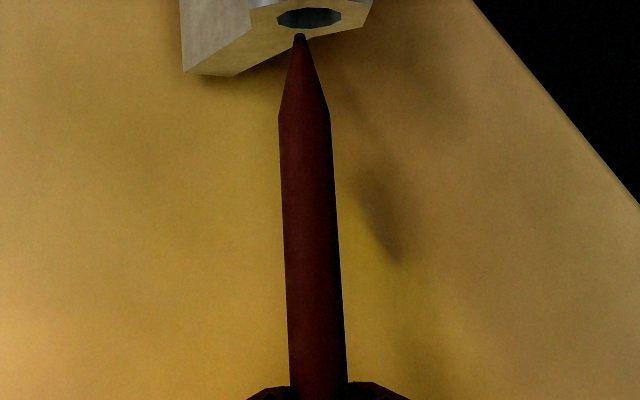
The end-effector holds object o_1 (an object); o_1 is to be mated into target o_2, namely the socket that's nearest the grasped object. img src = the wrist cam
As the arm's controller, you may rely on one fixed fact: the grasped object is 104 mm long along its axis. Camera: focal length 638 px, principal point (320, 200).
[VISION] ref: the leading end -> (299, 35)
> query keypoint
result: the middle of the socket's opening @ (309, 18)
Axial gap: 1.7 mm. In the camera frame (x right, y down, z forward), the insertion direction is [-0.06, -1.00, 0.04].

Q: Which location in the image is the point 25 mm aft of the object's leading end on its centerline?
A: (306, 160)
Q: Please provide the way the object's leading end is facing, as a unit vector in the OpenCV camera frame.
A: [-0.06, -0.97, 0.25]
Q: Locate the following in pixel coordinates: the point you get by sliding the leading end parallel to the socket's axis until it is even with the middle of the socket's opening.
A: (299, 27)
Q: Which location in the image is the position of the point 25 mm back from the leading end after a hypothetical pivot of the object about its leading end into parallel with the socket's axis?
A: (307, 165)
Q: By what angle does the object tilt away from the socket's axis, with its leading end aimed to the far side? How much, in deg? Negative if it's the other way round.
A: 12
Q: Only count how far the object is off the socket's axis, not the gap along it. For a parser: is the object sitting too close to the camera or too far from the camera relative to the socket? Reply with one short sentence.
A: It is too far from the camera.
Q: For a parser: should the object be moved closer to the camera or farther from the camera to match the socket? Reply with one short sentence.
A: It should be moved closer to the camera.
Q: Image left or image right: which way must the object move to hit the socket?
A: Image right
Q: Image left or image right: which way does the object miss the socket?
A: Image left
